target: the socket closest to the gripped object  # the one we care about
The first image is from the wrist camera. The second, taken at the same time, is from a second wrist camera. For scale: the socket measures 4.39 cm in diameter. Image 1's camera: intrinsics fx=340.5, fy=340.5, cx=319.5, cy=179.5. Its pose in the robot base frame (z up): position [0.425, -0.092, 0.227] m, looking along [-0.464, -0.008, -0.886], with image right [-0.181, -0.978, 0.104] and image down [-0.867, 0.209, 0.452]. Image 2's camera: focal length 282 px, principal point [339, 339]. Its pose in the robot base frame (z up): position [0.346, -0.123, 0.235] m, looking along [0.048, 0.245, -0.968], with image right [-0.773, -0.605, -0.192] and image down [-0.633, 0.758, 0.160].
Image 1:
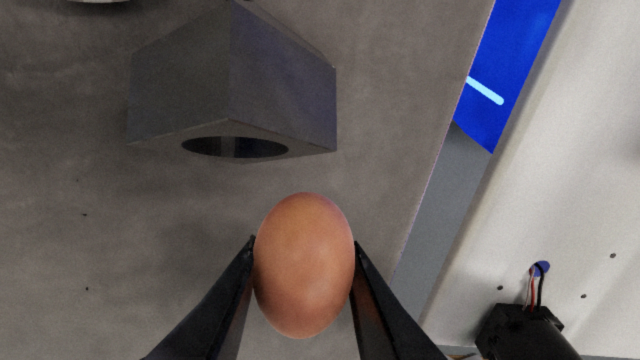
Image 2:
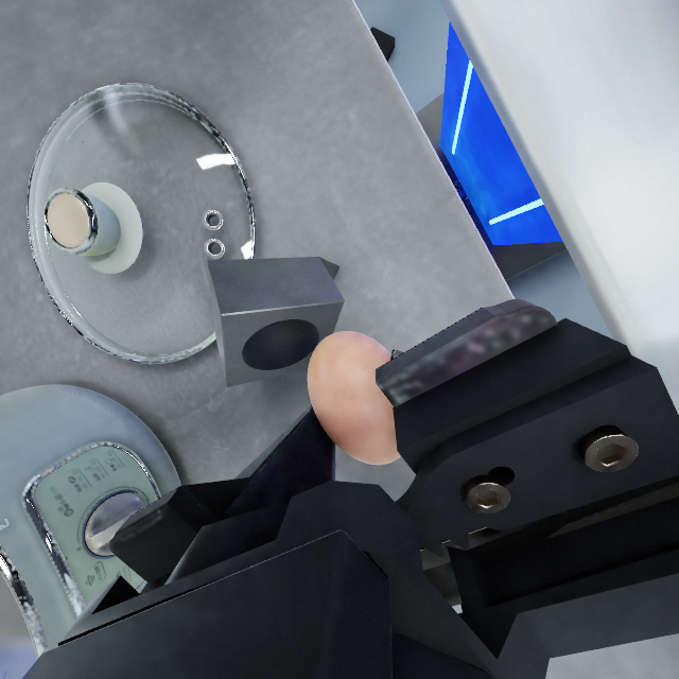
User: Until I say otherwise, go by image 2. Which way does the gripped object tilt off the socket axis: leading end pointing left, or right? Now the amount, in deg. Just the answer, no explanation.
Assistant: left, 1°

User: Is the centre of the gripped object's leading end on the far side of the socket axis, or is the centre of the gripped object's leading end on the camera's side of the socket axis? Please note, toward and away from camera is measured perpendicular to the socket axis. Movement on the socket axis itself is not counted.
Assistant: camera's side

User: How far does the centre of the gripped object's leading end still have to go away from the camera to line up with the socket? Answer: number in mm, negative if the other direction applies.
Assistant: +18.1

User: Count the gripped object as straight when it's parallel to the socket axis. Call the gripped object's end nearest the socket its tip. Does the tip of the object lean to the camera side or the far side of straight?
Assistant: It leans to the camera side, by 11°.

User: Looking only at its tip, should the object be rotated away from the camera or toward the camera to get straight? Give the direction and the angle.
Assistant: Away from the camera, 11°
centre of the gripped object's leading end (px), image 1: [309, 191]
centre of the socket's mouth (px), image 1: [236, 148]
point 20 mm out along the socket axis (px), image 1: [235, 196]
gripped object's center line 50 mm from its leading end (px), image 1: [300, 310]
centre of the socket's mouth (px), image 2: [282, 346]
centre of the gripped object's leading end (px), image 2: [331, 337]
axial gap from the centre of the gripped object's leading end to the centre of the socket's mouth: 18.5 mm
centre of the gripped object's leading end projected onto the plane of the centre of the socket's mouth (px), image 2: [317, 309]
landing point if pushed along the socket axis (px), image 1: [309, 147]

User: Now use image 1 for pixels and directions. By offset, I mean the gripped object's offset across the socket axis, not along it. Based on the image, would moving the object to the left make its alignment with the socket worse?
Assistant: No

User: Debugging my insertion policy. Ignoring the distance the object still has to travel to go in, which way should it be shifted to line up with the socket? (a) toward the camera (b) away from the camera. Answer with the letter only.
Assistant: b

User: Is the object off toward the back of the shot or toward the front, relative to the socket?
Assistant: Toward the front
